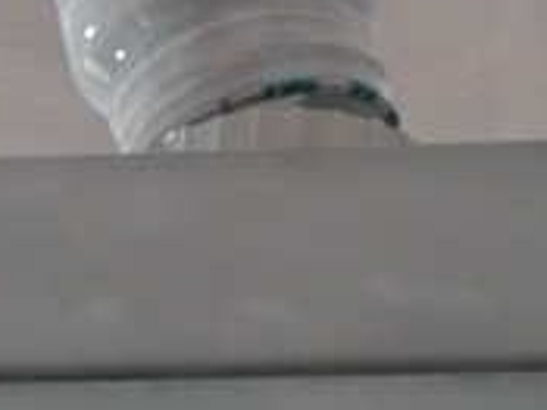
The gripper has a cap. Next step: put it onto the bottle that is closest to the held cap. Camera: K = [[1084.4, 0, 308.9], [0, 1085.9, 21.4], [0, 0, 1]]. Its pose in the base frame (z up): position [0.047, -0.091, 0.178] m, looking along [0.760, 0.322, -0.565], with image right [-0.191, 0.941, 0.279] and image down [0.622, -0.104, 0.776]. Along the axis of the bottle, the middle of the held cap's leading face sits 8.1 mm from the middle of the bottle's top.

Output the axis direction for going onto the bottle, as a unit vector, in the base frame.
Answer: [0.00, 0.00, -1.00]
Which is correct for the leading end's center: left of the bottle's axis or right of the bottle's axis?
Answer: Right
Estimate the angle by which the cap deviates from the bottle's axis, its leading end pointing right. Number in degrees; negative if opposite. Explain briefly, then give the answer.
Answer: Leading end at [292, 216]
10 mm back along its center line: [291, 289]
If it were straight, that would be at [316, 291]
The difference has a component of 22.6 px left
At about 8.63 px/mm, that's 22.6 / 8.63 = 2.6 mm
Its back end leans asin(2.6 / 10) = 15° that way, so its leading end points right
Final answer: 15
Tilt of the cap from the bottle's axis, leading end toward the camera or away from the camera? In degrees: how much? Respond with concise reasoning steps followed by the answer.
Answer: If it were straight, the cap would be seen about 65° from end-on
It's seen about 55° from end-on
Its back end leans 65 - 55 = 10° toward the camera, so its leading end points away from the camera
Final answer: Away, 10 degrees
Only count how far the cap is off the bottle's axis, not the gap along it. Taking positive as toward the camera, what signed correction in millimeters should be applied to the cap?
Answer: -1.4 mm
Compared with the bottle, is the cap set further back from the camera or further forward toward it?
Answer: Further forward
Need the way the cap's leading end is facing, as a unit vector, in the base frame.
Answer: [0.09, 0.31, -0.95]
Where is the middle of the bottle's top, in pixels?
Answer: [270, 167]
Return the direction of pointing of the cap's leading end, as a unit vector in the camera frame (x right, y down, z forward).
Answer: [0.01, -0.71, 0.70]
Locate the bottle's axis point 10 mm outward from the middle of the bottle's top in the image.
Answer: [291, 237]
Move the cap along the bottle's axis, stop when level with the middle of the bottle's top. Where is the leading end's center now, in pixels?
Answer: [275, 160]
